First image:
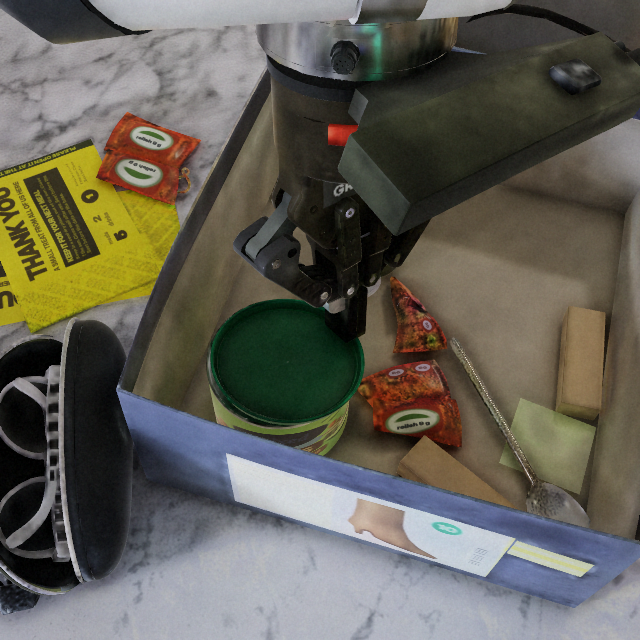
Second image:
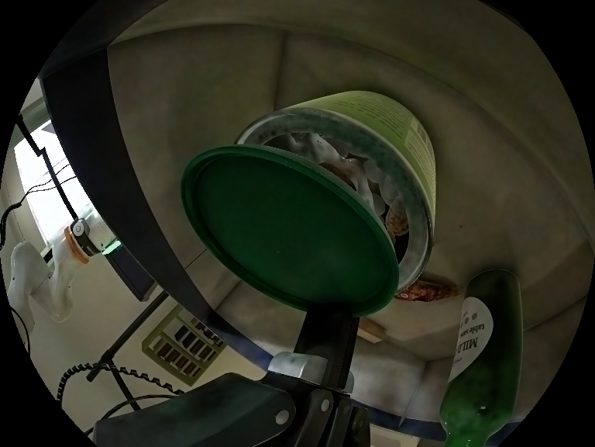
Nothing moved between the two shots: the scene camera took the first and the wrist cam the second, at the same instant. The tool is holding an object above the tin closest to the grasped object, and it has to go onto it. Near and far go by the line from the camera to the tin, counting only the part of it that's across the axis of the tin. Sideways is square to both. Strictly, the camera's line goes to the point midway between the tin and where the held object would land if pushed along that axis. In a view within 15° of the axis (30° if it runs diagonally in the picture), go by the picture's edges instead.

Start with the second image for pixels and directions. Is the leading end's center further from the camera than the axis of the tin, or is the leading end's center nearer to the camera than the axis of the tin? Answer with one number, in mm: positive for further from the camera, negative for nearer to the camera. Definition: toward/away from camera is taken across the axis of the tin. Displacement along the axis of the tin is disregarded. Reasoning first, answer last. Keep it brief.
The second image: leading end at (279, 249), tin at (309, 230)
The first image: leading end at (287, 363), tin at (279, 360)
Let g be the gap along the axis, d the offset away from the second image's camera, and s the offset to the right in the second image
s ≈ -4.0 mm
In the second image it looks 12.7 mm out along the axis: 0.79 g + 0.61 d + 0.02 s = 12.7
In the first image it looks -1.9 mm out along the axis: 0.49 g - 0.48 d + 0.73 s = -1.9
Solving: g = 10.0 mm, d = 8.0 mm
=> 8.0

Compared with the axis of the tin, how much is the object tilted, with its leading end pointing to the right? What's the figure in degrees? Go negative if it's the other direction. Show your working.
Leading end at (279, 249)
10 mm back along its center line: (266, 270)
If it were straight, that would be at (263, 268)
The difference has a component of 4.1 px to the right
At about 2.85 px/mm, that's 4.1 / 2.85 = 1.4 mm
Its rear end leans asin(1.4 / 10) = 8° that way, so its leading end points to the left
=> -8
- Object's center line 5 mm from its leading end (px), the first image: (288, 357)
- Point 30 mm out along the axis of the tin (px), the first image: (278, 334)
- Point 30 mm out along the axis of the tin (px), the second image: (259, 292)
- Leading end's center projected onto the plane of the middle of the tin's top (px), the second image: (294, 232)
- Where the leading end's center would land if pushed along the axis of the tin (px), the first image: (287, 371)

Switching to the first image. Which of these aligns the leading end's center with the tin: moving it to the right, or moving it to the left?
Left
